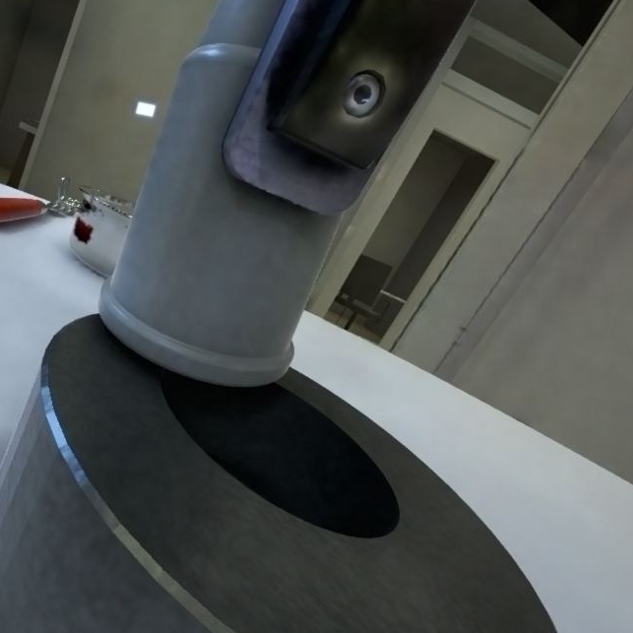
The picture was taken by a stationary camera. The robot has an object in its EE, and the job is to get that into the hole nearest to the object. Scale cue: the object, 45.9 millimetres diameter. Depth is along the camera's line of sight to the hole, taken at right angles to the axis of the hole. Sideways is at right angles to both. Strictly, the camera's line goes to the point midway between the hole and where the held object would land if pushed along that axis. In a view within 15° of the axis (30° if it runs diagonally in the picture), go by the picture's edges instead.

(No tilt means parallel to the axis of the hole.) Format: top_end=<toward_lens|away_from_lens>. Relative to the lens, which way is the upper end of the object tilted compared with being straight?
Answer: top_end=toward_lens
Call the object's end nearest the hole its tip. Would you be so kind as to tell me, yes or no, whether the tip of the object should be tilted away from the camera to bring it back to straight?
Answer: No
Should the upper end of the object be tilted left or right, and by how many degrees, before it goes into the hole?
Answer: Right, 4.7 degrees
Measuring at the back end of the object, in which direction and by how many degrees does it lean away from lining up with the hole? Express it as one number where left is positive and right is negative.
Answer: +4.7°
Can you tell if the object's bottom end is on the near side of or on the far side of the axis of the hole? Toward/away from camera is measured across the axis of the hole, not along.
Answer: Far side
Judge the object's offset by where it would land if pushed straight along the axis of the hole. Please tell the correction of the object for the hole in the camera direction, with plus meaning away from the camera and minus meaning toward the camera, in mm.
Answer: -14.0 mm
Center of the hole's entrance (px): (272, 424)
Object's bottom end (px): (191, 328)
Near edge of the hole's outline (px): (263, 498)
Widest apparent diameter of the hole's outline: 282 px
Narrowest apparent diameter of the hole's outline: 103 px
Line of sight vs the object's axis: 66.5 deg
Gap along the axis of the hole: 4.7 mm
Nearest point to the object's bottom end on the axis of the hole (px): (284, 404)
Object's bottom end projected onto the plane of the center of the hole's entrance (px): (183, 345)
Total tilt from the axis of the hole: 8.8 deg
